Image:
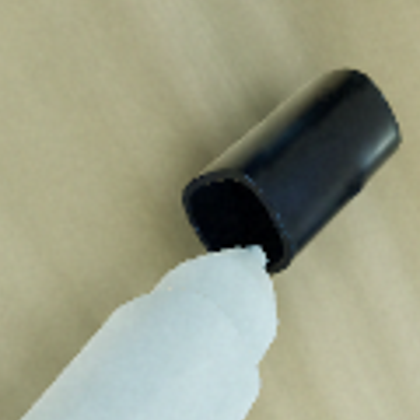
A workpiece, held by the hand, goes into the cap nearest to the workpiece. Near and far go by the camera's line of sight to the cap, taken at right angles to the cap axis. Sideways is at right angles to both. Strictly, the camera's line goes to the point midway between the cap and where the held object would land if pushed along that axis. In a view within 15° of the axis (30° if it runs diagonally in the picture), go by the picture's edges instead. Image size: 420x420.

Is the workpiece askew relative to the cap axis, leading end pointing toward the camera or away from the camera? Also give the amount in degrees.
Away, 14°
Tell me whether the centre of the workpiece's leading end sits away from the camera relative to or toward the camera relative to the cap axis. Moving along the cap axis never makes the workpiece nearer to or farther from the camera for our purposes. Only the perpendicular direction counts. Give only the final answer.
Toward
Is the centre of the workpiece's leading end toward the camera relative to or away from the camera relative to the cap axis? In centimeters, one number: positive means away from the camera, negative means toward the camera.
-0.39
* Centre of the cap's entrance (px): (235, 226)
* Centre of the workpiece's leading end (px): (256, 253)
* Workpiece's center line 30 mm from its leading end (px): (165, 380)
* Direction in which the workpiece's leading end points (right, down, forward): [0.57, -0.49, 0.66]
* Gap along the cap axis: 0.35 cm
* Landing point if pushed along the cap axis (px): (270, 239)
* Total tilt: 16°
